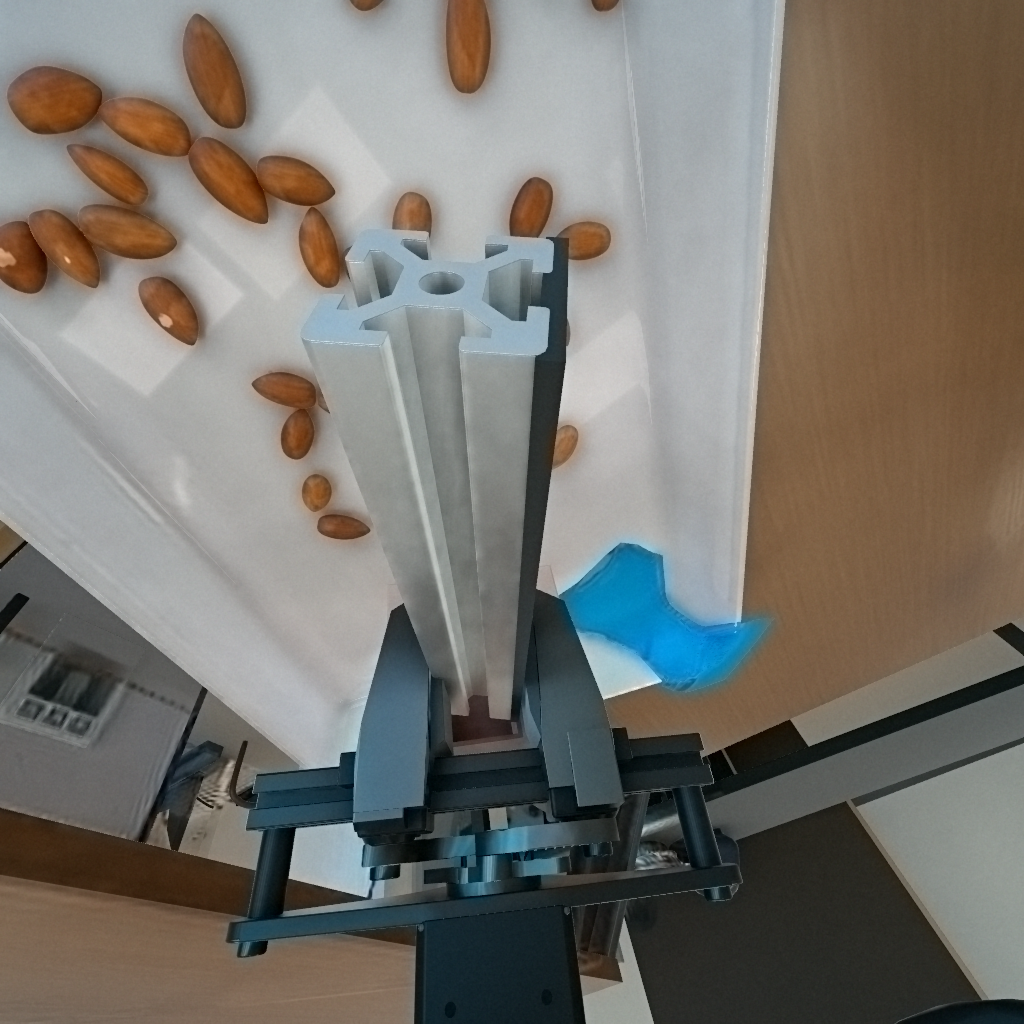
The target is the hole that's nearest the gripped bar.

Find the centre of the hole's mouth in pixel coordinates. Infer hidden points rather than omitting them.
x=474, y=700
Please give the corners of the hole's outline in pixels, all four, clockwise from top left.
x=433, y=669, x=506, y=659, x=518, y=733, x=438, y=746
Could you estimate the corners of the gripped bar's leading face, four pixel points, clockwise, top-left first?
x=455, y=645, x=523, y=651, x=518, y=722, x=444, y=715
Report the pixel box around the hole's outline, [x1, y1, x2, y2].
[433, 659, 518, 746]
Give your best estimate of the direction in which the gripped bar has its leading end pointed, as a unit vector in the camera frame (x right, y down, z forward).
[-0.02, 0.59, 0.81]
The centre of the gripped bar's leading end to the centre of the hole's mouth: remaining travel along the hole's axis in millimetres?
15.0 mm
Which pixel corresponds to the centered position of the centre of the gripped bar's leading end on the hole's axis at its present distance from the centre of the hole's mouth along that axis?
x=472, y=682
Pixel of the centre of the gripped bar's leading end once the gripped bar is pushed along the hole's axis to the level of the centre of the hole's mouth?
x=486, y=699
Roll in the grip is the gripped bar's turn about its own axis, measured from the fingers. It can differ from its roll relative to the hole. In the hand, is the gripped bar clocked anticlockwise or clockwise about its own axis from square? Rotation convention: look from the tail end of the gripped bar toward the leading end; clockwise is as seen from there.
clockwise
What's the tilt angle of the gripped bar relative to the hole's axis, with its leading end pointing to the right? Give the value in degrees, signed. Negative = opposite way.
1.1
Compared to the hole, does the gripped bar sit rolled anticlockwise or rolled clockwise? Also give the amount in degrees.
clockwise, 14.0°
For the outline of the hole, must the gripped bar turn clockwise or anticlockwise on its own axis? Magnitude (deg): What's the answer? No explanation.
anticlockwise, 14.0°
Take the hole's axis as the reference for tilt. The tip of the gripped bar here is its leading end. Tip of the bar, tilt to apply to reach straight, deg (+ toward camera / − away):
4.4°
